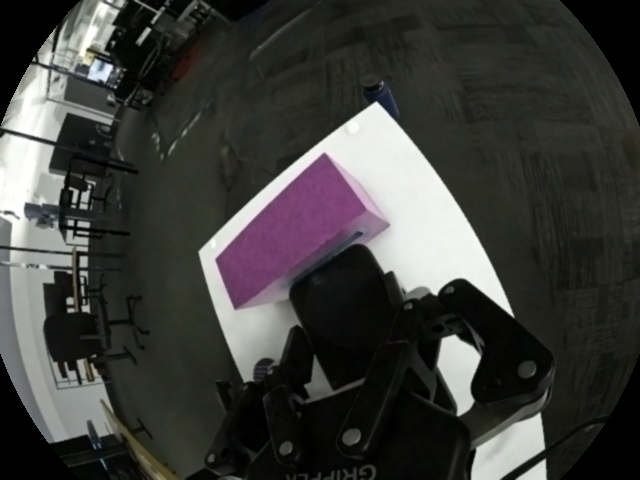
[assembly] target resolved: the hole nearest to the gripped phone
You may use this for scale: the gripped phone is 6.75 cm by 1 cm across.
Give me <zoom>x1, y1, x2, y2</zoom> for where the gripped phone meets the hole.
<zoom>220, 170, 450, 400</zoom>
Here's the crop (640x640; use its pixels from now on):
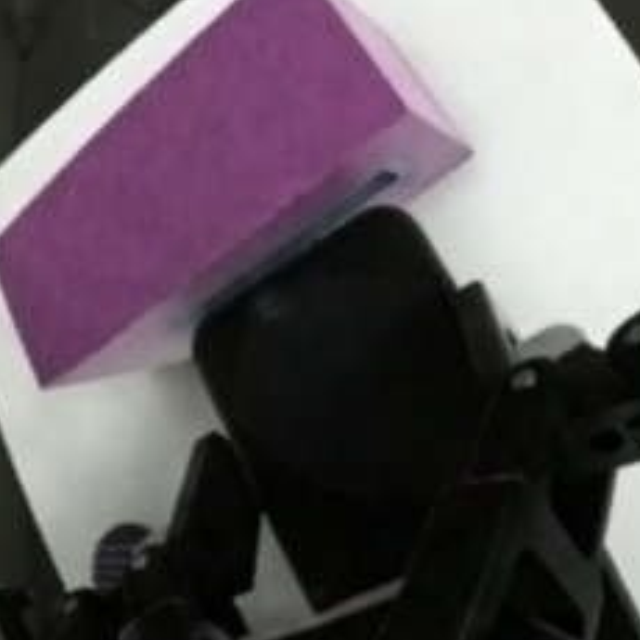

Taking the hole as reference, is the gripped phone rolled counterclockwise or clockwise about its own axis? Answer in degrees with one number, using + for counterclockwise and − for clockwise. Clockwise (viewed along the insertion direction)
-7

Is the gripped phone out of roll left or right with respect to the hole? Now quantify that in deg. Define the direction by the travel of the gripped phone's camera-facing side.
7° right

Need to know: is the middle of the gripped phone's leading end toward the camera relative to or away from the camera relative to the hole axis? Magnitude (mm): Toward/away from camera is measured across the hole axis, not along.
Hard to tell from this view: somewhere between 10 mm toward and 2 mm away. I'd look again from closer, or from another side.

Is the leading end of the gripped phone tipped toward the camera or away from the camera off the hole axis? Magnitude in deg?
6° away

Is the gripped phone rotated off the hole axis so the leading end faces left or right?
Right

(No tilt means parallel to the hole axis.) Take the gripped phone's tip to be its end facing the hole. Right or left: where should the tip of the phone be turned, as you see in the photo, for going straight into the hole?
left
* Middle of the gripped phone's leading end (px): x=288, y=266
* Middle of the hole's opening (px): x=282, y=255
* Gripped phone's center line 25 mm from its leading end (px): x=333, y=353
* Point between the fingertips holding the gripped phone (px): x=353, y=382
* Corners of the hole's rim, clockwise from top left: x=172, y=325, x=383, y=169, x=402, y=175, x=202, y=321
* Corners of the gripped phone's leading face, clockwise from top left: x=192, y=321, x=376, y=198, x=388, y=208, x=211, y=324
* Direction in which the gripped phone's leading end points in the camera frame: [-0.42, -0.79, 0.44]
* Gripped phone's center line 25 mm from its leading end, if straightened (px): x=337, y=352
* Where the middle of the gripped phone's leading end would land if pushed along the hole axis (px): x=280, y=253
